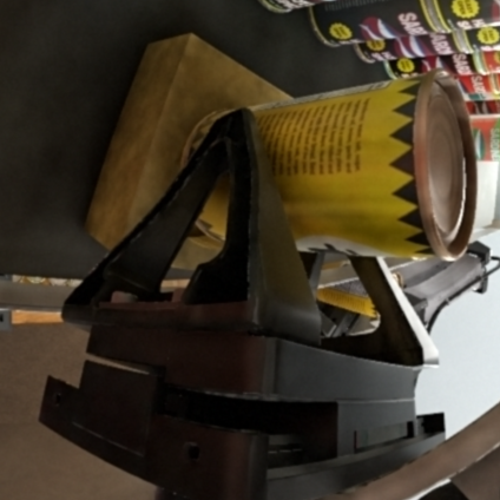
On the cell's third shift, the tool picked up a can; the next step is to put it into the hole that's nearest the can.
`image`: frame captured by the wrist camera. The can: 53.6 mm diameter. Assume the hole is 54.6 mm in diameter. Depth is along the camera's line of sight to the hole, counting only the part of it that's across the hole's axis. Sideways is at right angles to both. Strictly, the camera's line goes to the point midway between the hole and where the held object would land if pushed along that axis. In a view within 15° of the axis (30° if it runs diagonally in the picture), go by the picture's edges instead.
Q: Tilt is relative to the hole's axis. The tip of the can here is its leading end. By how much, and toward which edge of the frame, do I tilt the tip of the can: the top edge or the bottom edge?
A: 8° toward the top edge
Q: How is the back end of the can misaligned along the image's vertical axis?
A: Tilted up
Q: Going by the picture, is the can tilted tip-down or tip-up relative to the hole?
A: tip-down
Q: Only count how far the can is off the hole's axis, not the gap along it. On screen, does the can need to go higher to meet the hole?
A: No
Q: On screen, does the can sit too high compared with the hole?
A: Yes
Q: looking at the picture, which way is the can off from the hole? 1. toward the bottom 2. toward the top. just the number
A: 2
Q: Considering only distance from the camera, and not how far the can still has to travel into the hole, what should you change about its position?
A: Move it farther from the camera
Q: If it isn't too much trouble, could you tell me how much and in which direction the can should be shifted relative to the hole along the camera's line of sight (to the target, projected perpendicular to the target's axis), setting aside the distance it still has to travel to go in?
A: 4.0 mm away from the camera
